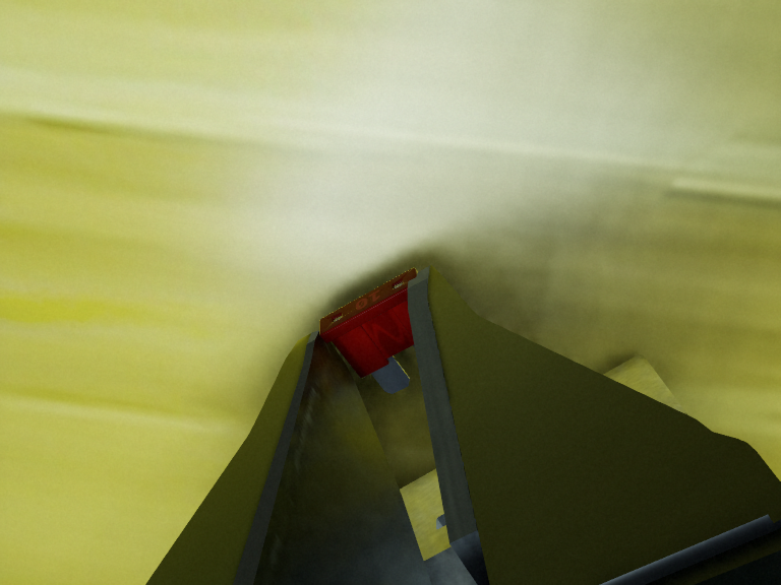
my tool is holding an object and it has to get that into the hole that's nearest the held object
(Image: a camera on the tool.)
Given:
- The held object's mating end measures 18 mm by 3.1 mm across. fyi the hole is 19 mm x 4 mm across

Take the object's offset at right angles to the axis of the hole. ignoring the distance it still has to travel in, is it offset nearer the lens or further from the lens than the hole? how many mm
further from the lens, 5.2 mm
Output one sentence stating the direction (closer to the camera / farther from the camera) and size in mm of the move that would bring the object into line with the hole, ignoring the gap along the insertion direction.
Move it 5.2 mm closer to the camera.
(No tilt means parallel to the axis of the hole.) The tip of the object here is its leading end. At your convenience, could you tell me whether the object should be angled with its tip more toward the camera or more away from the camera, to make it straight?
Toward
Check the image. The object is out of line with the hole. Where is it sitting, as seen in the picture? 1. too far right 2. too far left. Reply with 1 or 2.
1
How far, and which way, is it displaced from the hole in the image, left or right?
4.1 mm right
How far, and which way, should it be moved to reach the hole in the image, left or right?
4.1 mm left
